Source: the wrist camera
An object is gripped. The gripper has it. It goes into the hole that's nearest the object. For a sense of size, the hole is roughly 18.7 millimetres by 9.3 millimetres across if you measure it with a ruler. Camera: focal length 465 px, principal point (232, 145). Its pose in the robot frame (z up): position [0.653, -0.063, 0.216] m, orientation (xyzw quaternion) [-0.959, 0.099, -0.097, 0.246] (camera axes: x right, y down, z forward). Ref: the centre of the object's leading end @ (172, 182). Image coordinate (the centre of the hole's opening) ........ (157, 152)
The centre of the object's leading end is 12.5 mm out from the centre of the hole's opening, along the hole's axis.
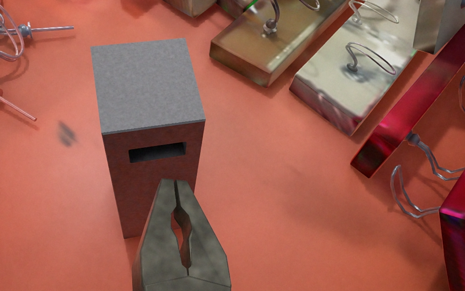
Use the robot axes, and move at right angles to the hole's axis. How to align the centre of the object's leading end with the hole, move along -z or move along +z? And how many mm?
-z, 1.9 mm

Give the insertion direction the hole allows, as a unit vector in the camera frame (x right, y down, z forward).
[-0.24, -0.86, 0.45]

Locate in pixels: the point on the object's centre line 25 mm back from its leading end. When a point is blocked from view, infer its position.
(179, 255)

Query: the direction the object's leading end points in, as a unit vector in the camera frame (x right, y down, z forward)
[-0.16, -0.76, 0.63]

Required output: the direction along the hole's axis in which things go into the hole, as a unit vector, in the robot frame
[0.00, 1.00, 0.00]

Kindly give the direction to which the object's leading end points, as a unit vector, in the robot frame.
[0.11, 0.98, -0.19]

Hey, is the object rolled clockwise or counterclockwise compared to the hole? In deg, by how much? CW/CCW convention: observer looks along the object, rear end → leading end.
Clockwise, 17.8°

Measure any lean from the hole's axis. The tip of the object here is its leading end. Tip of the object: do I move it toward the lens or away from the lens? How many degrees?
Toward the lens, 11.4°

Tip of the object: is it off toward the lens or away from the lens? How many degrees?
Away from the lens, 11.4°

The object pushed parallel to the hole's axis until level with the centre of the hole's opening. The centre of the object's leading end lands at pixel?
(165, 148)

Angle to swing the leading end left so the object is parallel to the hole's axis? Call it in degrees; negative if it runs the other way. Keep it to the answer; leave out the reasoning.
5.0

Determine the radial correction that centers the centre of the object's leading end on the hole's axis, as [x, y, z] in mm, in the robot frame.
[-2.5, 0.0, -1.9]

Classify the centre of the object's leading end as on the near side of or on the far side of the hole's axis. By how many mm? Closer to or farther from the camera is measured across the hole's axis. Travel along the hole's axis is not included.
Near side, 1.6 mm
